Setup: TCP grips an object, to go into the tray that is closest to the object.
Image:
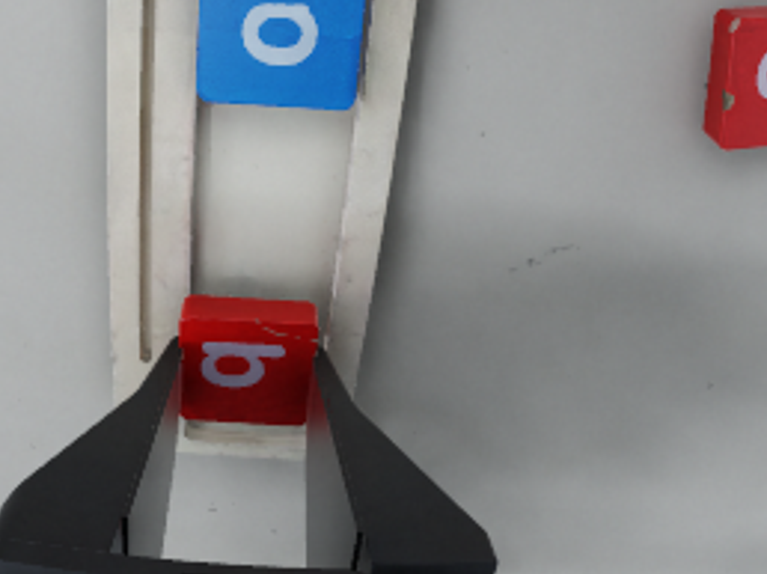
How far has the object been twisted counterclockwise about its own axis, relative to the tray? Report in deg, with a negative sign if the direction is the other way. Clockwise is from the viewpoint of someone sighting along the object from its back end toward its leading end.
1
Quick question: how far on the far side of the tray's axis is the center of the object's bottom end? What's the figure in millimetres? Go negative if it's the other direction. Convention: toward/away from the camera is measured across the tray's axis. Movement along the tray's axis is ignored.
16.9
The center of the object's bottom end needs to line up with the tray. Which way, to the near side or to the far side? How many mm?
Near side, 16.9 mm
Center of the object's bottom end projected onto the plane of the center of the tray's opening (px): (247, 345)
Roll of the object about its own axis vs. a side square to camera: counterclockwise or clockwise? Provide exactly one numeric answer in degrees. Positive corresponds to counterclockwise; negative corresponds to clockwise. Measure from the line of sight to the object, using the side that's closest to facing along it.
-1
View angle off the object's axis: 39°
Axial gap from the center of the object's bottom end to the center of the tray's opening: 2.1 mm
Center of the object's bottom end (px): (247, 351)
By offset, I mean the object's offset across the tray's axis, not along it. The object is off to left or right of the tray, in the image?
Left
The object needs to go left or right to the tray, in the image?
Right
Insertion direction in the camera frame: [0.02, -0.43, 0.90]
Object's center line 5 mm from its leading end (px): (246, 364)
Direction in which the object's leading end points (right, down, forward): [0.01, -0.43, 0.91]
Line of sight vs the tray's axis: 35°
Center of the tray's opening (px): (261, 289)
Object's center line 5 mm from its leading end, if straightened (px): (246, 364)
